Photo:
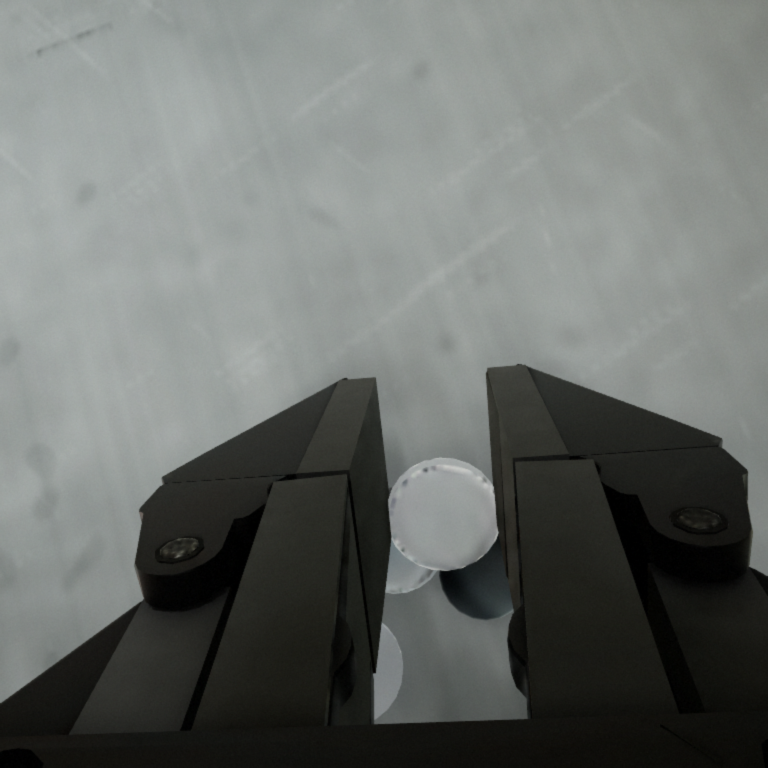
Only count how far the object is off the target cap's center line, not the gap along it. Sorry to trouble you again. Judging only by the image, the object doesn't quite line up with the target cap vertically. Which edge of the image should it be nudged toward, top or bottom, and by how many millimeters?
Bottom, 5.3 mm
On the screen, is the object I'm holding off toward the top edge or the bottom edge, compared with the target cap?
top
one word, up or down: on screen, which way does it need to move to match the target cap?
down
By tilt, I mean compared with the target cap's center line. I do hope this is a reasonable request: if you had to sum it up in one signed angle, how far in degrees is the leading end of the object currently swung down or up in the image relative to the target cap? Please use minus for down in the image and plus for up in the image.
+19°
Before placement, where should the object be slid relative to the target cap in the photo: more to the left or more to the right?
It should be slid more to the left.
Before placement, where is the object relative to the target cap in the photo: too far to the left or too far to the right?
It's too far to the right.
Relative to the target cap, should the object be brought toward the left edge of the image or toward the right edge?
It should be brought toward the left edge.
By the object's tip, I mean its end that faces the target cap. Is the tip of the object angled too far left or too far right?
Too far left
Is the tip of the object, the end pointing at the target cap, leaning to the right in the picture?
No
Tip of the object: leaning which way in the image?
Left
